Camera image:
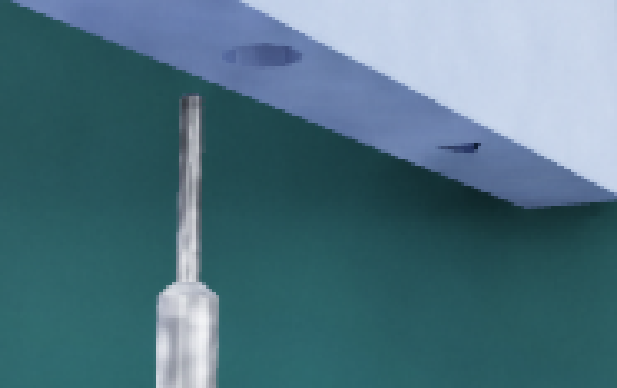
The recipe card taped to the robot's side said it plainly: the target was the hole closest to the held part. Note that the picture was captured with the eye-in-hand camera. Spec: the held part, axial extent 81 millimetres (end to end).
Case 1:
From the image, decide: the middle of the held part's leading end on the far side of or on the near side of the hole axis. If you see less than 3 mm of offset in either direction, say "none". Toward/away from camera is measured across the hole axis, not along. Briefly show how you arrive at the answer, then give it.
Leading end at [192, 94], hole at [262, 56]
Gap along the axis ≈ 3.2 mm
Pushed straight in, it lands at [192, 62]
Its miss has a component of 6.1 px to the far side
Scale that way ≈ 3.01 px/mm
Offset = 6.1 / 3.01 = 2.0 mm
Answer: none
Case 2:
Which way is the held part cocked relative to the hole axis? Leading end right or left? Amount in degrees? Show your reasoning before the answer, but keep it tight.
Leading end at [192, 94]
20 mm back along its center line: [187, 305]
If it were straight, that would be at [189, 304]
The difference has a component of 2.3 px left
At about 10.74 px/mm, that's 2.3 / 10.74 = 0.2 mm
Its tail end leans asin(0.2 / 20) = 1° that way, so its leading end points right
Answer: Right, 1°
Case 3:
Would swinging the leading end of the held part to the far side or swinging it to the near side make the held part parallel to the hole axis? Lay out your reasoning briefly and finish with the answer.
If it were straight, the held part would be seen about 75° from end-on
It's seen about 83° from end-on
Its tail end leans 83 - 75 = 8° to the far side, so its leading end points to the near side
Answer: Far side
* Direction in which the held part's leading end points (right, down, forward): [0.02, -1.00, 0.08]
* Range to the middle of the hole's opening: 11.5 cm
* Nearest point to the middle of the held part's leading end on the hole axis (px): [262, 89]
